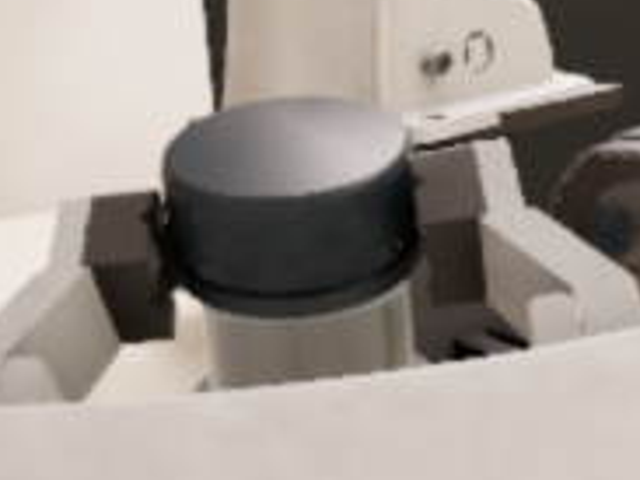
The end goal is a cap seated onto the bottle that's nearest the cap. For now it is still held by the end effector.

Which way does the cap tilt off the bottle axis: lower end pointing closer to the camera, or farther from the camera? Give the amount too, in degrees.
farther, 15 deg
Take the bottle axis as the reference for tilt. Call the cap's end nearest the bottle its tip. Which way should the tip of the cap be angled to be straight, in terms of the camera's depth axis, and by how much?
Toward the camera, 15°
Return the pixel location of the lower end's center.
[297, 251]
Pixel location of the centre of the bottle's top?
[303, 289]
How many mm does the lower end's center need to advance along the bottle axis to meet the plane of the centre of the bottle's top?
6 mm
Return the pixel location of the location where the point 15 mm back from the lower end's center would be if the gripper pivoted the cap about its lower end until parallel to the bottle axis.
[287, 158]
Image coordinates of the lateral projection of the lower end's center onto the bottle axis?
[299, 250]
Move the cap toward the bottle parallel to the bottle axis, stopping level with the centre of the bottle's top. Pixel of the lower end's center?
[301, 289]
